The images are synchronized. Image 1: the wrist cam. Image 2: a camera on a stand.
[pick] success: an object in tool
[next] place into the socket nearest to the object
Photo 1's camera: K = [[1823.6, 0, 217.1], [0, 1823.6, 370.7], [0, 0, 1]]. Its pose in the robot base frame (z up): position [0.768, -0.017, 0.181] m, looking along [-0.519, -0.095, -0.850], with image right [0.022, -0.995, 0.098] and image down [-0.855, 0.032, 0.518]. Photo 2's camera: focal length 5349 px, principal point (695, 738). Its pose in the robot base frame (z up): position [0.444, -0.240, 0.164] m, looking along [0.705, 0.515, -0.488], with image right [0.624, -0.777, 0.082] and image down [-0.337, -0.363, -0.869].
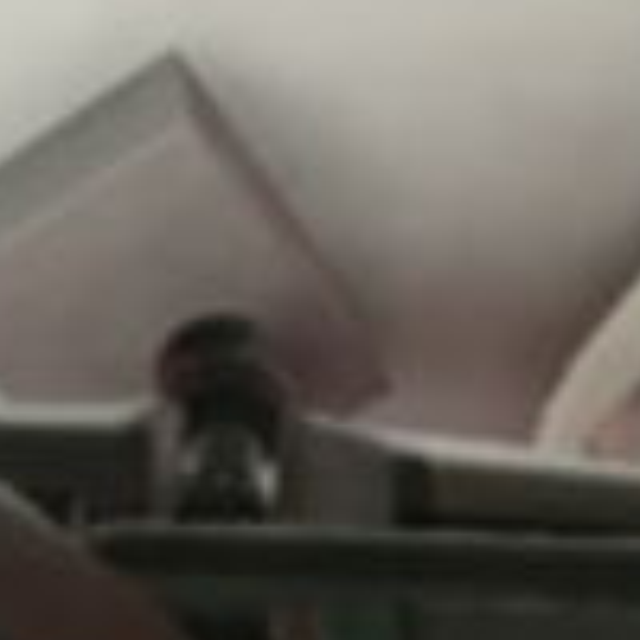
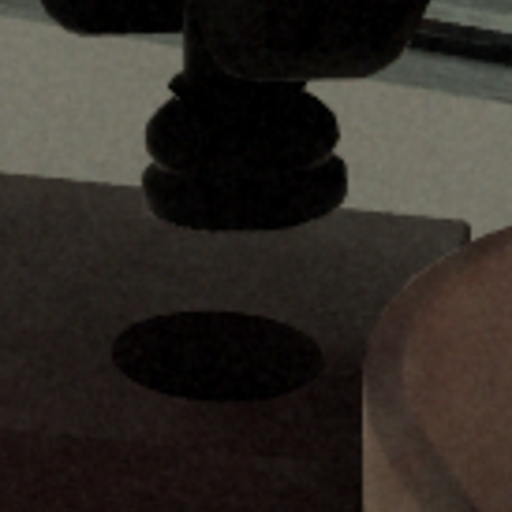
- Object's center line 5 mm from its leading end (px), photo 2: (241, 126)
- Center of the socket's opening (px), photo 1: (218, 370)
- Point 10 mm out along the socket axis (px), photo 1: (228, 422)
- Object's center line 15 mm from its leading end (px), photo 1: (223, 490)
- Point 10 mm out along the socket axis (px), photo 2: (223, 210)
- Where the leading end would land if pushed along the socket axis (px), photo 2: (239, 346)
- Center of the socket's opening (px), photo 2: (217, 355)

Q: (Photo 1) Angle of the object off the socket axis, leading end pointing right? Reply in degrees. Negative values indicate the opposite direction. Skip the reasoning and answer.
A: +8

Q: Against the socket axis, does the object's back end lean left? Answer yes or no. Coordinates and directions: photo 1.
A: Yes
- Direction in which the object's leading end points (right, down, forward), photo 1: [0.04, -0.51, 0.86]
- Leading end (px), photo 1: (228, 404)

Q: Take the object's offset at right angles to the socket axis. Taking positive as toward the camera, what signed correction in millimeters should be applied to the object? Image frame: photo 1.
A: -2.0 mm
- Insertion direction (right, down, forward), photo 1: [-0.10, -0.52, 0.85]
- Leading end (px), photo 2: (245, 203)
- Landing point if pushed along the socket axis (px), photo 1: (218, 353)

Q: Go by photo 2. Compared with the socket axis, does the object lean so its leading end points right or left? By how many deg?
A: Right, 6°

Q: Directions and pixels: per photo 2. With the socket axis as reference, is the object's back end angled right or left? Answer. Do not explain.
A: Left

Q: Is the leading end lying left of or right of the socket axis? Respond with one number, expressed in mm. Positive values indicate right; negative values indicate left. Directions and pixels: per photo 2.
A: +1.3
